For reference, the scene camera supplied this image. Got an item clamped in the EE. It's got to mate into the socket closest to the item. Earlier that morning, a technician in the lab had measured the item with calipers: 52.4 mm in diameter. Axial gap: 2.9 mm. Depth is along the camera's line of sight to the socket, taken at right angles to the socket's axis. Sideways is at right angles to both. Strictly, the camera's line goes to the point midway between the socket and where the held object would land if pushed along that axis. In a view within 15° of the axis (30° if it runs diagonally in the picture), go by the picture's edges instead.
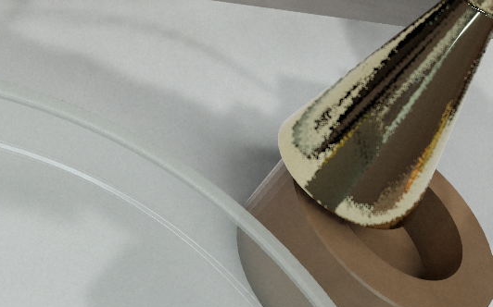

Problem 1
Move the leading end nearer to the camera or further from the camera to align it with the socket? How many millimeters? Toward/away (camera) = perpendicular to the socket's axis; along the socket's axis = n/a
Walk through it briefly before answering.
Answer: Leading end at [348, 167], socket at [397, 211]
Gap along the axis ≈ 2.9 mm
Pushed straight in, it lands at [343, 173]
Its miss has a component of 10.0 px nearer to the camera
Scale that way ≈ 1.63 px/mm
Offset = 10.0 / 1.63 = 6.1 mm
Answer: further, 6.1 mm

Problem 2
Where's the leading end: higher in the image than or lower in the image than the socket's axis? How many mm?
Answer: higher, 21.4 mm

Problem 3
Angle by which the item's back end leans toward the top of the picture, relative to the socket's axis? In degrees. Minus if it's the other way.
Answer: 4

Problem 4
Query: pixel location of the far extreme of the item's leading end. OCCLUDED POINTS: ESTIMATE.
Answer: [378, 142]

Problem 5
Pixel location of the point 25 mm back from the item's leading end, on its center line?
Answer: [391, 112]

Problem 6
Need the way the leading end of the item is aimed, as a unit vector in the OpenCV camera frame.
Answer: [-0.38, 0.66, 0.65]

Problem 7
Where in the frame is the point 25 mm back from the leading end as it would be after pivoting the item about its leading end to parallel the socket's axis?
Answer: [396, 116]
